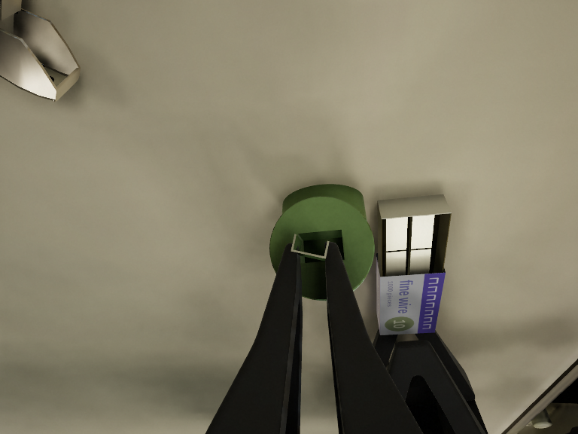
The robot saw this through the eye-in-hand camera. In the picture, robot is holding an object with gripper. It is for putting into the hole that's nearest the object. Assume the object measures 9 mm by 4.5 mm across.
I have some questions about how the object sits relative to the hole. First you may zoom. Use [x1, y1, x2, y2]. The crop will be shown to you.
[270, 200, 380, 310]
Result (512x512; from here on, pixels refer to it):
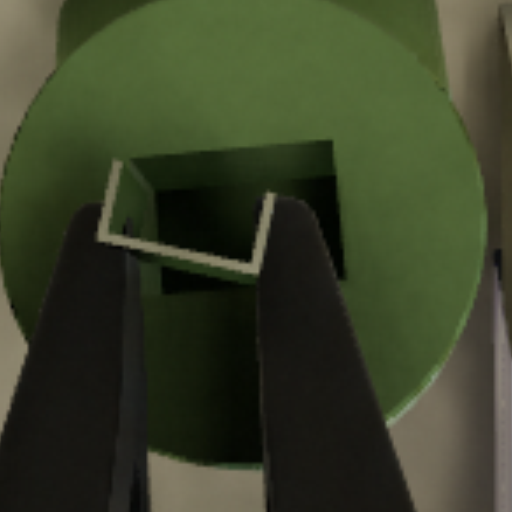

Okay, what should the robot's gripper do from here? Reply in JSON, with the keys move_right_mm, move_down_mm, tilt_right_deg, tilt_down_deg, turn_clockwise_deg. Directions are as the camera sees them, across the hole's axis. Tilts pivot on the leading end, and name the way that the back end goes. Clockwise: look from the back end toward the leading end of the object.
{"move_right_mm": 2.3, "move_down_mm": -1.8, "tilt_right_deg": -4, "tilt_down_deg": -5, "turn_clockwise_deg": -17}

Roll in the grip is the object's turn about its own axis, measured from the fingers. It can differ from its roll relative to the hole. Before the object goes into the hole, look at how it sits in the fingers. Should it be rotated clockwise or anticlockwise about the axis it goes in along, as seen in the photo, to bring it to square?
It should be rotated anticlockwise.

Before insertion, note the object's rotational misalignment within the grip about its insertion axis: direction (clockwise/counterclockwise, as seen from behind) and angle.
Clockwise, 14°
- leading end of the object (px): [199, 239]
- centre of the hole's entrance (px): [235, 217]
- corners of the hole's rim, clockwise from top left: [129, 157], [332, 139], [346, 279], [138, 296]
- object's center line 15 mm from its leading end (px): [191, 227]
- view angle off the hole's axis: 9 degrees

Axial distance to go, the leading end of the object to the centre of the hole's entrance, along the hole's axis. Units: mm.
Can't tell exactly when looking along the axis: about 0 to 11 mm. A side view would help.
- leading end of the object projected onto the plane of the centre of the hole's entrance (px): [203, 244]
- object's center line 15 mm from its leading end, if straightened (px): [175, 206]
